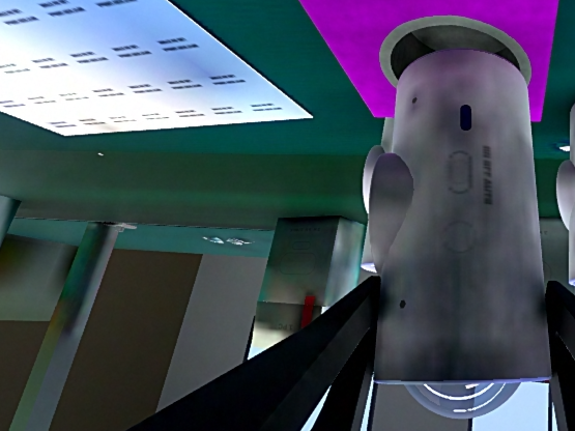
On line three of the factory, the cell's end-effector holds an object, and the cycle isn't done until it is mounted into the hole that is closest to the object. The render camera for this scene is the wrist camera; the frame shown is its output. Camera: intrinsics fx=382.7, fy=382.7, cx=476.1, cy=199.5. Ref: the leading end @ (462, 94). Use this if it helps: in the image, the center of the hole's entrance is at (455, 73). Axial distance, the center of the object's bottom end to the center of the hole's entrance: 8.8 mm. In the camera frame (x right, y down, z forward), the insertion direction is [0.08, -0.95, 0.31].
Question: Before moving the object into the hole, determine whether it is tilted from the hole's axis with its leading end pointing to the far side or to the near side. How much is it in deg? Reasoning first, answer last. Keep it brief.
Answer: If it were straight, the object would be seen about 57° from end-on
It's seen about 52° from end-on
Its rear end leans 57 - 52 = 5° to the near side, so its leading end points to the far side
=> far side, 5°
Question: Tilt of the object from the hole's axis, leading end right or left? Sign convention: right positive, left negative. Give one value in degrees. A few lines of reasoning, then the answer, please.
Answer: Leading end at (462, 94)
50 mm back along its center line: (462, 221)
If it were straight, that would be at (449, 224)
The difference has a component of 12.8 px right
At about 3.08 px/mm, that's 12.8 / 3.08 = 4.2 mm
Its rear end leans asin(4.2 / 50) = 5° that way, so its leading end points left
=> -5
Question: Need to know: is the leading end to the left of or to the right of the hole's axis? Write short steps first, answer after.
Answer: Leading end at (462, 94), hole at (455, 73)
Gap along the axis ≈ 8.8 mm
Pushed straight in, it lands at (464, 73)
Its miss has a component of 9.1 px right
Scale that way ≈ 2.66 px/mm
Offset = 9.1 / 2.66 = 3.4 mm
=> right
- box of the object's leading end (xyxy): [397, 45, 526, 130]
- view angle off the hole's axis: 54°
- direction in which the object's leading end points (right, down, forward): [-0.02, -0.92, 0.39]
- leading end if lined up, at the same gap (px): (453, 93)
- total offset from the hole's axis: 3.4 mm
